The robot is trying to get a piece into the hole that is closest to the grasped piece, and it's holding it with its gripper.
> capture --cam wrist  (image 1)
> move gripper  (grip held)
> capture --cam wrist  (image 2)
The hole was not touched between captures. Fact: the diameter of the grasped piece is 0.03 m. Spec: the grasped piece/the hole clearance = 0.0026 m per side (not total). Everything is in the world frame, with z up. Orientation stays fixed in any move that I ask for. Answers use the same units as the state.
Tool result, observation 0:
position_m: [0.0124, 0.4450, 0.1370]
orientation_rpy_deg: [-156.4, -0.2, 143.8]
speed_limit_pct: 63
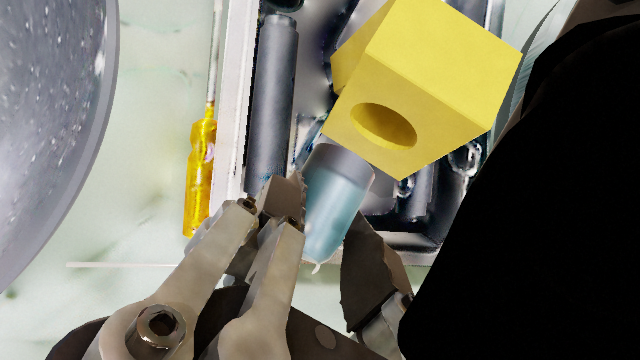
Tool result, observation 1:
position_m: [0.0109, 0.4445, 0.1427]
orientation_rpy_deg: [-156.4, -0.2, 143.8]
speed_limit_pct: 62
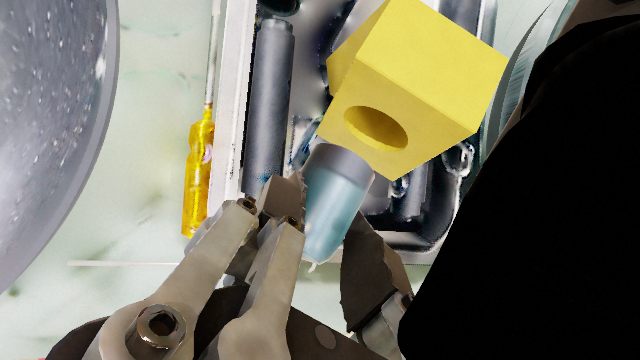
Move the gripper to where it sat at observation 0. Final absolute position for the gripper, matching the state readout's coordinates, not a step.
[0.0124, 0.4450, 0.1370]

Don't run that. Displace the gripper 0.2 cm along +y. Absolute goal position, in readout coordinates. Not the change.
[0.0109, 0.4465, 0.1427]
